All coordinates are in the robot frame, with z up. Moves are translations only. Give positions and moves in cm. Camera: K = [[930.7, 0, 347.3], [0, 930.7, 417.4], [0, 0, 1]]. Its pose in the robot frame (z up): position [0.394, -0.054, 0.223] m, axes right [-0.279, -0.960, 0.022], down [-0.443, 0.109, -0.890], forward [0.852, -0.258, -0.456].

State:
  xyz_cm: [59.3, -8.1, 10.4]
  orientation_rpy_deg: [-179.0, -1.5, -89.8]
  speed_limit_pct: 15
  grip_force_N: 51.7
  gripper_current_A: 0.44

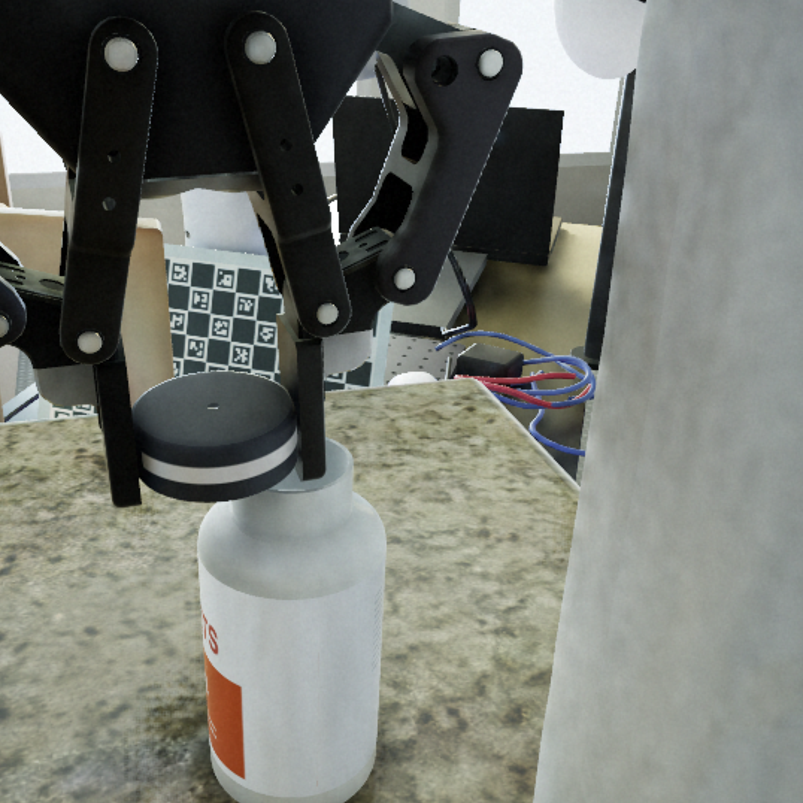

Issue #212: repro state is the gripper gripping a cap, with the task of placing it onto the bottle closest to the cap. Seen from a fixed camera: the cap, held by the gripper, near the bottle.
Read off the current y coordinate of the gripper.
-8.1 cm
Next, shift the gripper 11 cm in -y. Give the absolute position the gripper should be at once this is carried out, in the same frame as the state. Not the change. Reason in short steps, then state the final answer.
Now at [59.3, -8.1, 10.4]
Move by [0.0, -11.0, 0.0]
x: 59.3 + 0.0 = 59.3
y: -8.1 - 11.0 = -19.1
z: 10.4 + 0.0 = 10.4
Final answer: [59.3, -19.1, 10.4]
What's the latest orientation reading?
[-179.0, -1.5, -89.8]
